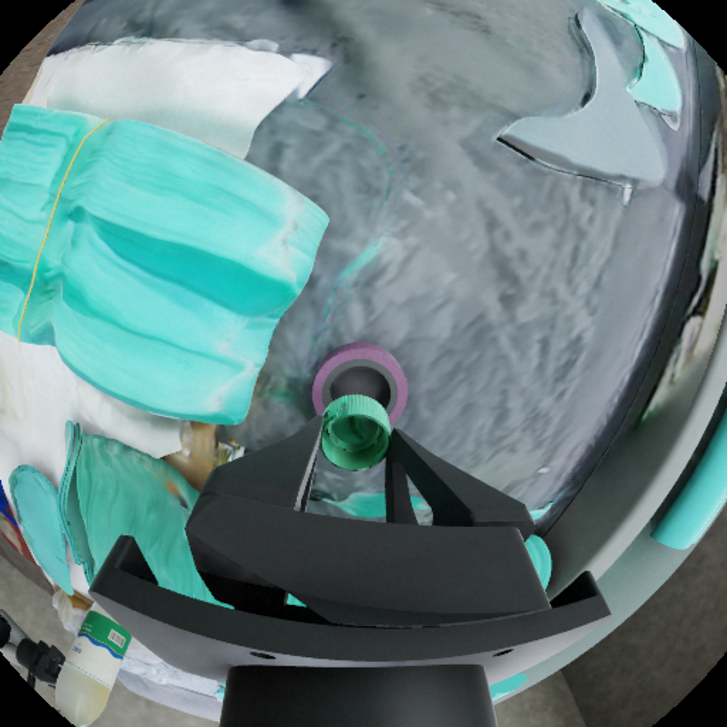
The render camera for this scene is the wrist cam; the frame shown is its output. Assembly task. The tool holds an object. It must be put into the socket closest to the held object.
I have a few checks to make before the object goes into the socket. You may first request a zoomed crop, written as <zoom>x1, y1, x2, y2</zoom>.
<zoom>280, 340, 430, 490</zoom>
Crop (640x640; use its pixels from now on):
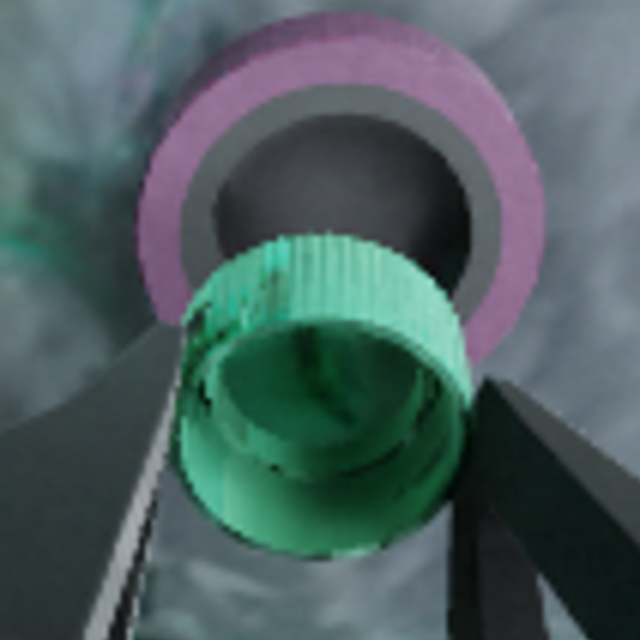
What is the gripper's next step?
Tilt the object's rear end 2° to the right and 4° nearer to the camera, pivoting on its leading end. Shift the object 4 mm to the right and 2 mm nearer to the camera. Then push it straight in.
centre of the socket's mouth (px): (341, 239)
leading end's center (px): (319, 356)
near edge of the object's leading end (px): (303, 230)
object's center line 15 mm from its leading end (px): (321, 434)
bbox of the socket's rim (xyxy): [210, 113, 472, 354]
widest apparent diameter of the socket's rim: 263 px
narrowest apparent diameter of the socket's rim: 239 px
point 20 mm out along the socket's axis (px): (351, 307)
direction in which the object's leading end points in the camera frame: [-0.04, -0.37, 0.93]
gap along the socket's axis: 28 mm
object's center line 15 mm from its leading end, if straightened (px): (325, 426)
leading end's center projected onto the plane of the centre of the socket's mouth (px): (310, 254)
